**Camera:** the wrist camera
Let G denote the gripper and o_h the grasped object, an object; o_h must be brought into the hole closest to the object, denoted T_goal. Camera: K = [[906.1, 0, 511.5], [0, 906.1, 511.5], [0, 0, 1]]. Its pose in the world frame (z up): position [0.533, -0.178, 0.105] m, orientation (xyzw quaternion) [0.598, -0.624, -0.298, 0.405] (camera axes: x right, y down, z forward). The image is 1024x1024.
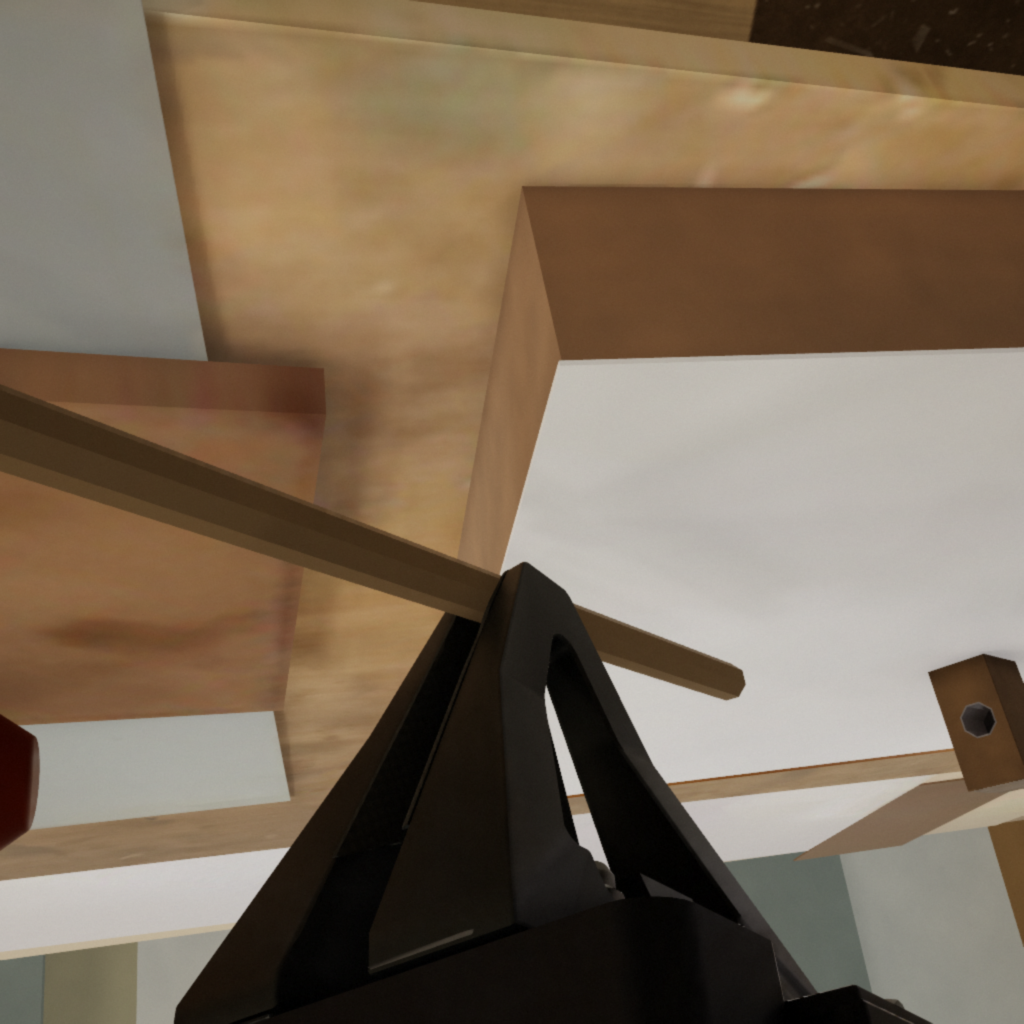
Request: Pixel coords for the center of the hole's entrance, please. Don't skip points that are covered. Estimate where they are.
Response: (978, 719)
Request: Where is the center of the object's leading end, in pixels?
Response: (728, 682)
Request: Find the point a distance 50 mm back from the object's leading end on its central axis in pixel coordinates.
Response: (618, 643)
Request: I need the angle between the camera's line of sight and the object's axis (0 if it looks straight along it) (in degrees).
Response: 27.9°
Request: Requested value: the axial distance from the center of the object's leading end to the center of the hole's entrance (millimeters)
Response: 125 mm
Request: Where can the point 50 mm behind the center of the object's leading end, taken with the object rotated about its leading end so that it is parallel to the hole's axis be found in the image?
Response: (582, 659)
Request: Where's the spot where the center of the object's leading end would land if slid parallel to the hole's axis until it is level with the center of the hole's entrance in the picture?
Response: (968, 718)
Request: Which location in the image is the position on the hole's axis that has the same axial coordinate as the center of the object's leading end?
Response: (739, 683)
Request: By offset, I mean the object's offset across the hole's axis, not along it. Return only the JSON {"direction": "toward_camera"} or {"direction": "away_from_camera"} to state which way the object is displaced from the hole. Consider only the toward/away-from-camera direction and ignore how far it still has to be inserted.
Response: {"direction": "away_from_camera"}
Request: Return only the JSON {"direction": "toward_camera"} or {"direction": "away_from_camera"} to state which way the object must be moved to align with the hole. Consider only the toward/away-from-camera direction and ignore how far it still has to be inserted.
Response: {"direction": "toward_camera"}
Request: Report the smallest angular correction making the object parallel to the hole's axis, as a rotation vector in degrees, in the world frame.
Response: [0, 0, 12]
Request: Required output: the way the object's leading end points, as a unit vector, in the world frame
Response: [-0.74, -0.67, -0.01]
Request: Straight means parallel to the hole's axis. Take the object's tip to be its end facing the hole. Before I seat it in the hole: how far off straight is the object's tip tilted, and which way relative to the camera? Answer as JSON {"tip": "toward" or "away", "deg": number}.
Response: {"tip": "away", "deg": 10.8}
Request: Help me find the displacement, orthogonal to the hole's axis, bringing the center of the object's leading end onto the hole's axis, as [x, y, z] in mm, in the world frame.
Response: [2.3, -1.7, 1.4]
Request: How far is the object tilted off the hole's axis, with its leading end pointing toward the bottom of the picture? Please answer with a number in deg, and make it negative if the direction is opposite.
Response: 5.1
